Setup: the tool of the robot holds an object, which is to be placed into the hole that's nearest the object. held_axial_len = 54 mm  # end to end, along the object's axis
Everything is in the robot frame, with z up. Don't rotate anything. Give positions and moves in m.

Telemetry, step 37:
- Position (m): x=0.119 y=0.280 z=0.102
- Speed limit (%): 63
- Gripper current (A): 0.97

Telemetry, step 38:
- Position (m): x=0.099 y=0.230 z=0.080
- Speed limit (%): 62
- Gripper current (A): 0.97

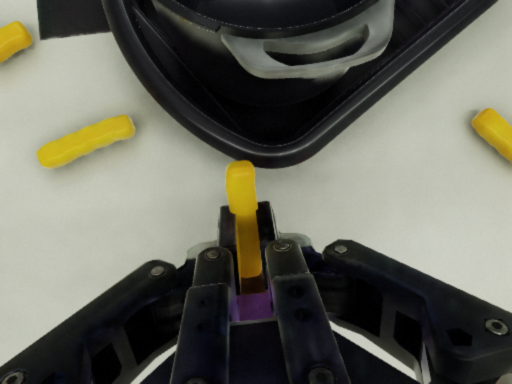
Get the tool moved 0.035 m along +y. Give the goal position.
x=0.099 y=0.265 z=0.080
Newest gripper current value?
0.97 A
